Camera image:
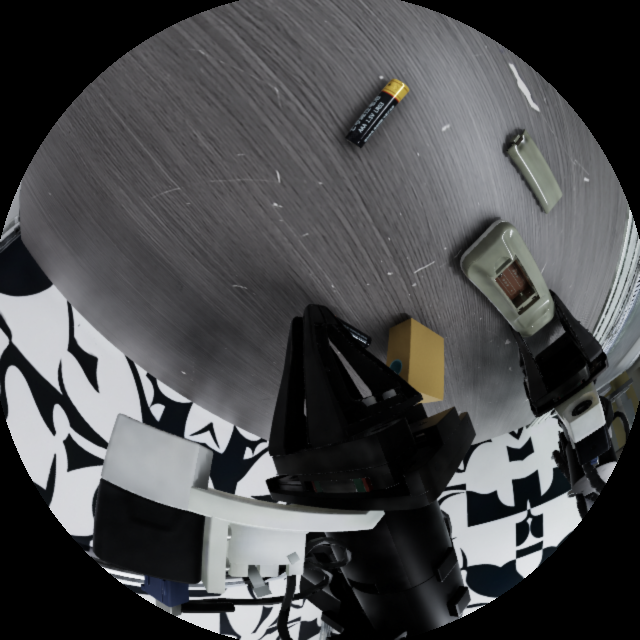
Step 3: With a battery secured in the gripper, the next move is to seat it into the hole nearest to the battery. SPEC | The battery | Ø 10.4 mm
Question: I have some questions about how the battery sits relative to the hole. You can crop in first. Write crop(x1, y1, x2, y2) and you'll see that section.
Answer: crop(310, 310, 410, 410)
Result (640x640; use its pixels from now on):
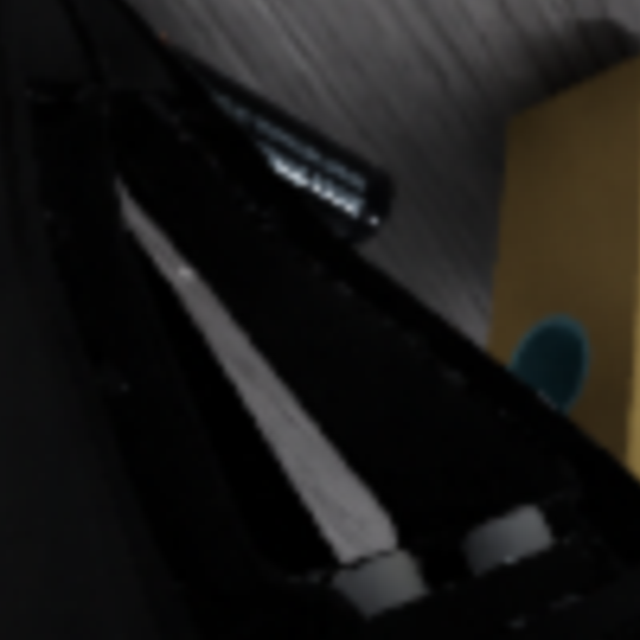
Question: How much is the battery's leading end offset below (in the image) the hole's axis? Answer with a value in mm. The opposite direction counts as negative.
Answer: -8.8
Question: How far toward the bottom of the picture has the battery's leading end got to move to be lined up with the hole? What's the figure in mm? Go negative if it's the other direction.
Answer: 8.8
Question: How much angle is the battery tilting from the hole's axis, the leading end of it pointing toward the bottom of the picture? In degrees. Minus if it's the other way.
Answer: 3.8
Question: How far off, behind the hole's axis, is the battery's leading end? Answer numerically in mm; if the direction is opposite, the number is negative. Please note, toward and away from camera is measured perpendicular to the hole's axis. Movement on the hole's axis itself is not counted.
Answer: 8.8
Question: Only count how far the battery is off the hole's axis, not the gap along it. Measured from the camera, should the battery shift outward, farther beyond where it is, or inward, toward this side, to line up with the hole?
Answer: Inward
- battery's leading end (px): (365, 208)
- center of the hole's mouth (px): (545, 373)
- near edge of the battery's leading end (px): (391, 219)
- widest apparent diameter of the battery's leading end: 92 px
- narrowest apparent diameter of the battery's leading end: 54 px
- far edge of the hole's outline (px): (516, 359)
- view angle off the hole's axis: 49.8°
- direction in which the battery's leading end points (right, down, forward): [0.80, 0.45, 0.40]
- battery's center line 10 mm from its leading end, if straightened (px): (294, 176)
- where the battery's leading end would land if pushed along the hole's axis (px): (534, 286)
